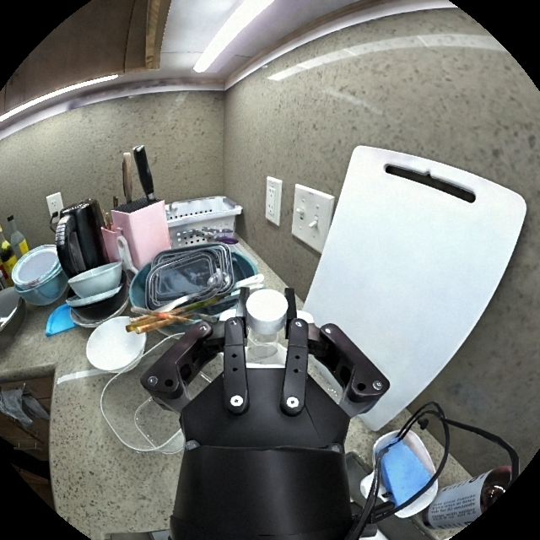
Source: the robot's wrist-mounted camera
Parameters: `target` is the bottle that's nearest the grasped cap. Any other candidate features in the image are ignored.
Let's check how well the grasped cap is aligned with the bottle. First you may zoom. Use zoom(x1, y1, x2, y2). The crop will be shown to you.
zoom(200, 290, 300, 390)
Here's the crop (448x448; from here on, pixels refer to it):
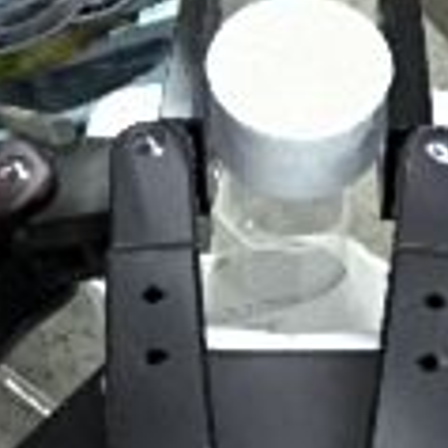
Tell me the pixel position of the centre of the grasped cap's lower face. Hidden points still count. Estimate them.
(297, 124)
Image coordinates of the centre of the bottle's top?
(283, 198)
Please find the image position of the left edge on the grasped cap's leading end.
(209, 120)
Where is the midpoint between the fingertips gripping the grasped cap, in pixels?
(300, 31)
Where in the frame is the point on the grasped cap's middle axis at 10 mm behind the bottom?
(298, 88)
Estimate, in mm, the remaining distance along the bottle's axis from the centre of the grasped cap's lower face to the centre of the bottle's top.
10.9 mm
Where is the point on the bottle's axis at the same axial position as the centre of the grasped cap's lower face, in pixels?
(285, 155)
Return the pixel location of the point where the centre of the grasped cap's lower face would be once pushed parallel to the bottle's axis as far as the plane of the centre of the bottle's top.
(295, 167)
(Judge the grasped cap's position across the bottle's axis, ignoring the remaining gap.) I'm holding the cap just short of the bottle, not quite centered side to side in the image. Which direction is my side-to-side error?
Rightward.
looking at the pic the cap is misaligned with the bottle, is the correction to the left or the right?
to the left
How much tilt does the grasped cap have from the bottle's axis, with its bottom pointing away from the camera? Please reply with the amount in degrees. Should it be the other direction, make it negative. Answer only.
10
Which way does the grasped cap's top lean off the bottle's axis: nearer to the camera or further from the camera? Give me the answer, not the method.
nearer
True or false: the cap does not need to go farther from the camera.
True
